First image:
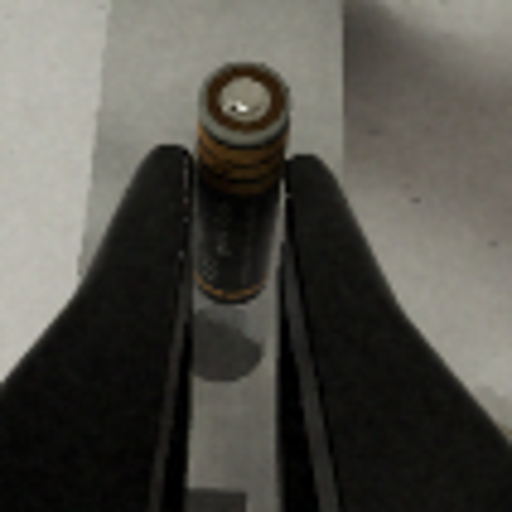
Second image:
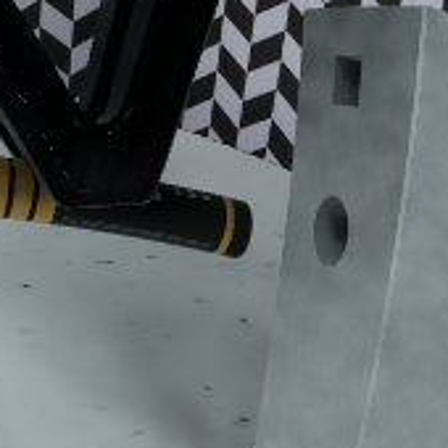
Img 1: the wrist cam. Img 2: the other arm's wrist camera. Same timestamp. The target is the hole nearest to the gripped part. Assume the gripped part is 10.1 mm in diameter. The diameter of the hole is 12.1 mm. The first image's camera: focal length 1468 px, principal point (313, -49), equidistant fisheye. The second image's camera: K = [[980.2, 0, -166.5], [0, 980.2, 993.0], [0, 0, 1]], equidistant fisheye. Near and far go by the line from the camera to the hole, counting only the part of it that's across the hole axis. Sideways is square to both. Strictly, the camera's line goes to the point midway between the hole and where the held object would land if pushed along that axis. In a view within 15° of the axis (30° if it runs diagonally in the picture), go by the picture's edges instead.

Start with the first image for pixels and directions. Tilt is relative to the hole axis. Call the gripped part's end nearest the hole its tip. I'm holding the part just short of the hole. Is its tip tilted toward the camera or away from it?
Away from the camera.

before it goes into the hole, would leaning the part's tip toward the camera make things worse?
no

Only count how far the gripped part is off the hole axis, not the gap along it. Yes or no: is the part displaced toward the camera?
No

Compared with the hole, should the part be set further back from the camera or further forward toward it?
Further forward

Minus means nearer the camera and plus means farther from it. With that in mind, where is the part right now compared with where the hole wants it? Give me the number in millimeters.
+3 mm
